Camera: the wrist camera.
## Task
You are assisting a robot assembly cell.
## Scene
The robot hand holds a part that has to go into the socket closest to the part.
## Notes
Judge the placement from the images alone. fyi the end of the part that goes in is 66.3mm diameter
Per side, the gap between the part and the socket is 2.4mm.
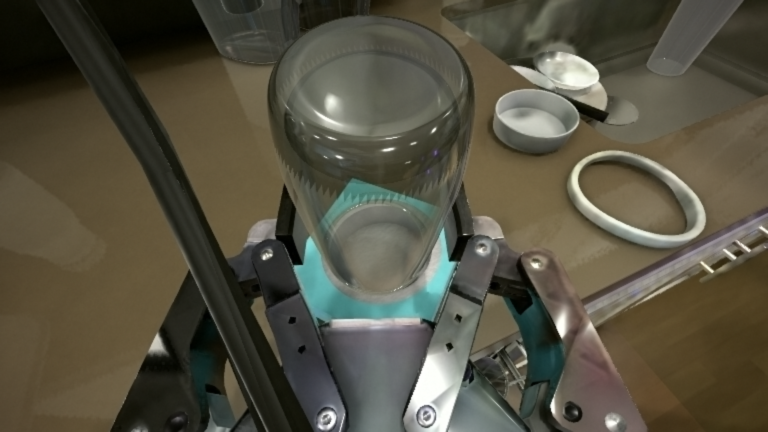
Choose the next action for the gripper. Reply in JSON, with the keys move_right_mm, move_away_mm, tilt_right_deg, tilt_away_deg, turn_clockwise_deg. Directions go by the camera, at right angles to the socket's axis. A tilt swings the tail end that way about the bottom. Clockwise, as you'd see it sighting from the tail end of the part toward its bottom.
{"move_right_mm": 3.0, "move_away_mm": 10.7, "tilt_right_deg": -3, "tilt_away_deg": 9, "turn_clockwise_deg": 0}
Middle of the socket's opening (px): (380, 245)
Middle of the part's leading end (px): (376, 245)
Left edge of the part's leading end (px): (325, 250)
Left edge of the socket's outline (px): (330, 252)
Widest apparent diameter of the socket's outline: 102 px
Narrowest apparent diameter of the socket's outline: 88 px
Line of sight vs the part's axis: 23°
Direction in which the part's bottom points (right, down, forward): [-0.01, 0.47, 0.88]
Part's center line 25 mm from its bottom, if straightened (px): (373, 222)
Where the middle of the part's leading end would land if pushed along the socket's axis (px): (378, 259)
